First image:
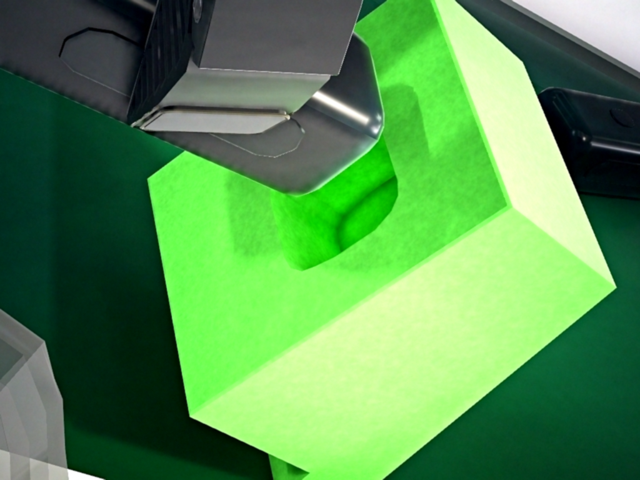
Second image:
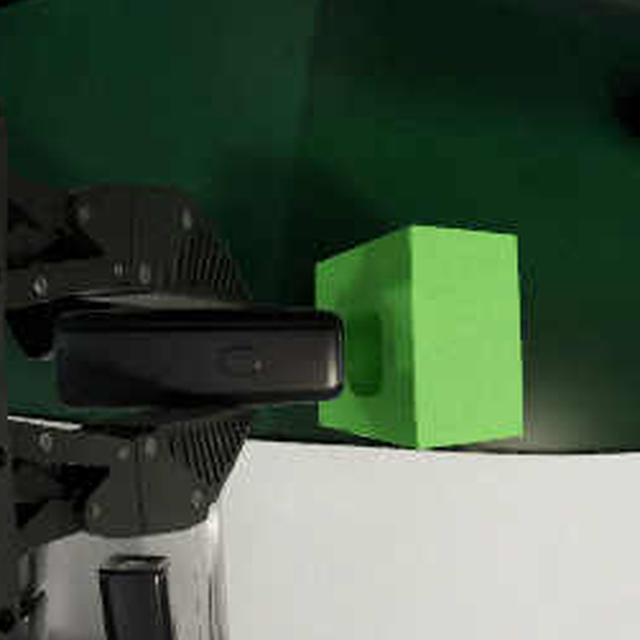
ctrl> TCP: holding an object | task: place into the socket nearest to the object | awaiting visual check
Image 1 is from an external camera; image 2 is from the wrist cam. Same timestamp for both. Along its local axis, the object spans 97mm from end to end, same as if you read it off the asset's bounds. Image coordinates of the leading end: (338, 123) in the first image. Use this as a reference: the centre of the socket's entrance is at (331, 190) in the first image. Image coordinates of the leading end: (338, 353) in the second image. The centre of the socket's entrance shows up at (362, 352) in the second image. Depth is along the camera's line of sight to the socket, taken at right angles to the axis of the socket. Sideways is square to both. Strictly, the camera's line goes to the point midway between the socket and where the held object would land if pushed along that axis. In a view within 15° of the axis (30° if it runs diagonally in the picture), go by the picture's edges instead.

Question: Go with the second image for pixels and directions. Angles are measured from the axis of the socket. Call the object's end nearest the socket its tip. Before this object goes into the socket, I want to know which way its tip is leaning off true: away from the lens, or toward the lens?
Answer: Toward the lens
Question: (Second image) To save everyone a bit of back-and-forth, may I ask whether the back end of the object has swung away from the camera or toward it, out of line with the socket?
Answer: Away
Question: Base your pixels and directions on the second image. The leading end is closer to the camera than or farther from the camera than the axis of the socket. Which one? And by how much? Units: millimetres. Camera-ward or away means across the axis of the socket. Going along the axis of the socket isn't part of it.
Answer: 15.2 mm closer
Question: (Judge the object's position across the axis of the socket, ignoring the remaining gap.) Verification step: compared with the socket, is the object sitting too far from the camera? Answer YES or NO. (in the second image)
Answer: NO
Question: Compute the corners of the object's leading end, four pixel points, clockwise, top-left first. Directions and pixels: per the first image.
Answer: (288, 108), (373, 40), (393, 138), (303, 205)
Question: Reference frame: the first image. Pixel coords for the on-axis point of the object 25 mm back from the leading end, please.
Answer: (253, 80)
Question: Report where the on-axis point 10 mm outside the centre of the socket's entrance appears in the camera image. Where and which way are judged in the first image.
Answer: (304, 172)
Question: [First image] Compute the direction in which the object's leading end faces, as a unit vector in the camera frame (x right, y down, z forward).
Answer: [0.72, 0.31, 0.62]
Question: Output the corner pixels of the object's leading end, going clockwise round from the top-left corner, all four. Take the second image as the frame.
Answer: (329, 312), (348, 315), (348, 398), (329, 386)
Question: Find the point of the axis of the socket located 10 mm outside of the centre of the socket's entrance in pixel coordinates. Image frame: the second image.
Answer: (339, 352)
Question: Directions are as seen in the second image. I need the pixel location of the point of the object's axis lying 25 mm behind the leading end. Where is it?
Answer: (268, 354)
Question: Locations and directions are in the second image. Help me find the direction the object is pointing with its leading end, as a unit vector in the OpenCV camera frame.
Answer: [0.92, -0.01, 0.39]
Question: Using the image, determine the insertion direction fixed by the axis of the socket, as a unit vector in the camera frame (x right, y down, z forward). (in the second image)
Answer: [0.85, 0.00, 0.52]
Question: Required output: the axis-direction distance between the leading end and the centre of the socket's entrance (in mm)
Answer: 16.7
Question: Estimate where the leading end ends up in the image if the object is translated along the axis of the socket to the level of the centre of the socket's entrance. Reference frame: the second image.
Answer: (380, 351)
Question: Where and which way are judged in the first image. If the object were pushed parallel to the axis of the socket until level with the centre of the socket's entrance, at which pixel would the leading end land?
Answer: (382, 155)
